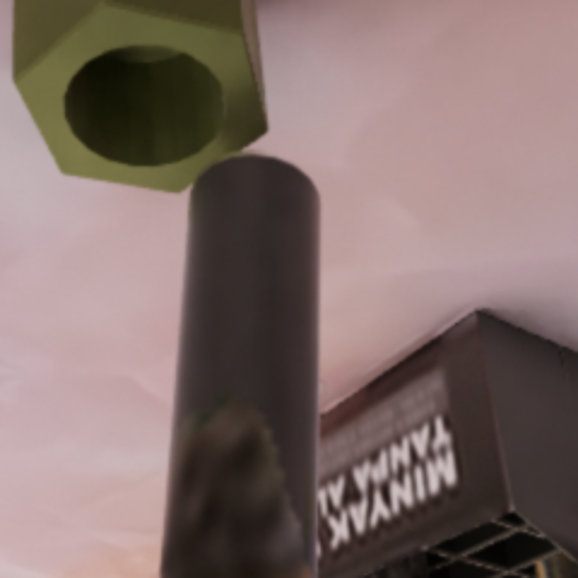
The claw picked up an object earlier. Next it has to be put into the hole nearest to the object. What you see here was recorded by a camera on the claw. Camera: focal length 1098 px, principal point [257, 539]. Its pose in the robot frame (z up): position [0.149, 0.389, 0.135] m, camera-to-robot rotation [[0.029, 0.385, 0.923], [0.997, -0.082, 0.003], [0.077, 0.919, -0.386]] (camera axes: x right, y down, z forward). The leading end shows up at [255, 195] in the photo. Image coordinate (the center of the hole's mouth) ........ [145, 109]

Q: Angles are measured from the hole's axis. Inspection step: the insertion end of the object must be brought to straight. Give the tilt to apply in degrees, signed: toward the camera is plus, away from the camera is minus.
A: 2°

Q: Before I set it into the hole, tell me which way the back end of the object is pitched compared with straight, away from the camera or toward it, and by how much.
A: Toward the camera by 2°

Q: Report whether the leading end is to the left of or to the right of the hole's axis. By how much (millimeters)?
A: 12.9 mm right

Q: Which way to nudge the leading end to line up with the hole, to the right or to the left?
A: left

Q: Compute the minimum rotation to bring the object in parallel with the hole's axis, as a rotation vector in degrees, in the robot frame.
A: [-7, 2, 0]

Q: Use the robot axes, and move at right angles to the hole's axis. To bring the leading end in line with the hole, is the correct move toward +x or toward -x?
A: -x

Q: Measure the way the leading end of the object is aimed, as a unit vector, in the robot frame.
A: [0.04, 0.11, -0.99]

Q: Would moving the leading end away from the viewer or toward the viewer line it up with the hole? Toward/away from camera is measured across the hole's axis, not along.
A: toward

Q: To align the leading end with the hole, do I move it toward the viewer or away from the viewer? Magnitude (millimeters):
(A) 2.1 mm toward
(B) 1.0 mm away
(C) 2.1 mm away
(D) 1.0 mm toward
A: A

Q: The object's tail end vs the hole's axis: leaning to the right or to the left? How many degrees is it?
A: 7° left

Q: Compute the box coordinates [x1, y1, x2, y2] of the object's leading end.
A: [190, 147, 320, 239]

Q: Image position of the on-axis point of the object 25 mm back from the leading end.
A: [246, 366]

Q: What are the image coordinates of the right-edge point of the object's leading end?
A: [321, 197]

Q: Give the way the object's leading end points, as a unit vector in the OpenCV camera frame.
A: [0.04, -0.91, 0.42]

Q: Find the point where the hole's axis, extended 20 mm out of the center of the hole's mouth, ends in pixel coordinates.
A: [152, 239]

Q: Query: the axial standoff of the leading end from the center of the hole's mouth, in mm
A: 12.8

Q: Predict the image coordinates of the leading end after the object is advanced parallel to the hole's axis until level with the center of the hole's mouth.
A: [248, 116]

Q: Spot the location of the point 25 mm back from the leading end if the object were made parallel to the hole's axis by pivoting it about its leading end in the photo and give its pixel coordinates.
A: [272, 370]

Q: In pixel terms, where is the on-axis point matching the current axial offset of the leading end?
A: [149, 190]
